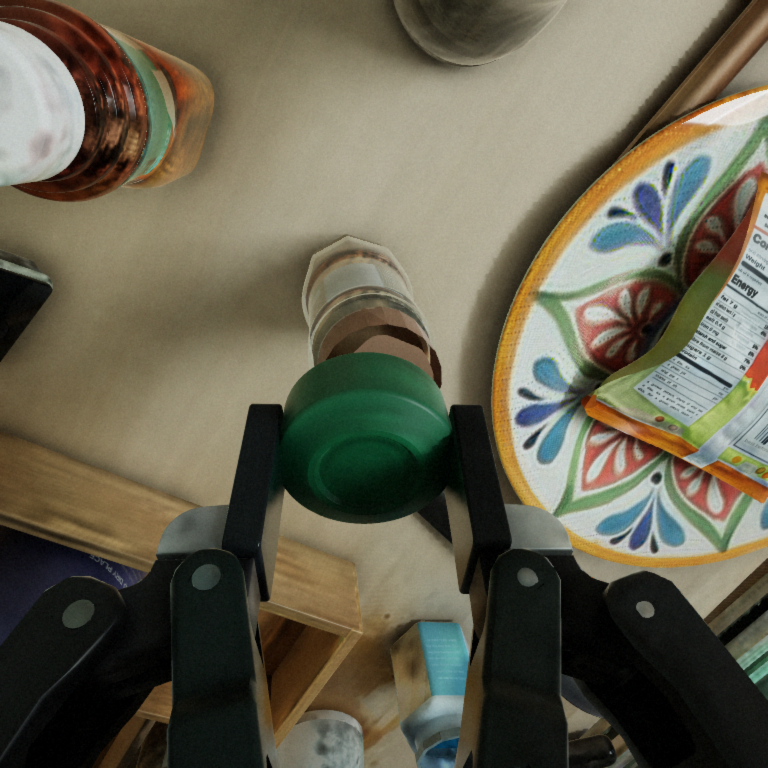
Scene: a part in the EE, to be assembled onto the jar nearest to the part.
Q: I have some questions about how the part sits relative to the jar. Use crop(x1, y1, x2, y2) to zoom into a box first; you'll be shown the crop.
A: crop(240, 300, 520, 580)
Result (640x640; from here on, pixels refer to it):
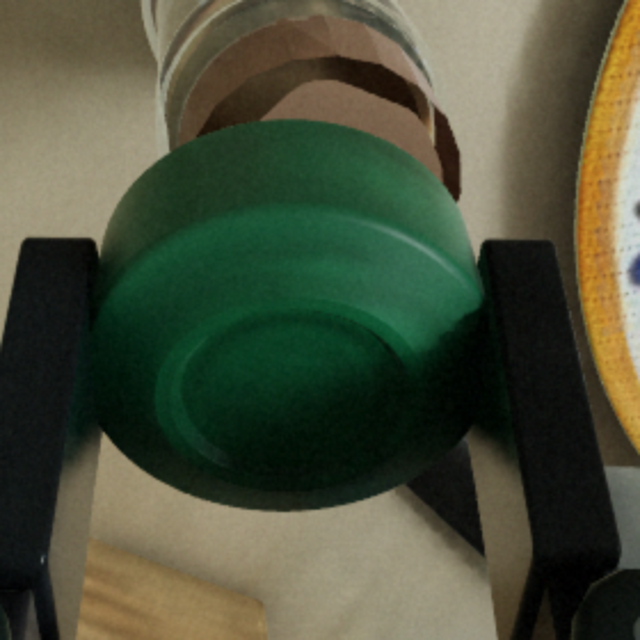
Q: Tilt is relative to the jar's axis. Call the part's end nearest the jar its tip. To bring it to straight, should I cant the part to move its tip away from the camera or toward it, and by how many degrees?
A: Tip away from the camera, 9.5°
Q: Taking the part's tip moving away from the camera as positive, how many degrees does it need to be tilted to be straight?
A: 9.5°
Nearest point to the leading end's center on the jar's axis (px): [352, 284]
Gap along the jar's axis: 23 mm
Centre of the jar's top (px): [326, 194]
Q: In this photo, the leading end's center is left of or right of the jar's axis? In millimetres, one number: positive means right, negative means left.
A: -7
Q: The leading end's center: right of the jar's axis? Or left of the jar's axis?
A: Left
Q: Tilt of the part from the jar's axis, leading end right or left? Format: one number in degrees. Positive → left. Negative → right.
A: -6.4
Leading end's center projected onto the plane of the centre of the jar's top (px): [269, 183]
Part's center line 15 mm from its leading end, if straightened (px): [301, 346]
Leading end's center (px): [286, 272]
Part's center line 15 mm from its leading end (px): [289, 369]
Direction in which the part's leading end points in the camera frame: [-0.05, -0.59, 0.81]
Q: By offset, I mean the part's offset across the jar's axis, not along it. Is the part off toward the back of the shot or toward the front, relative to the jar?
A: Toward the front
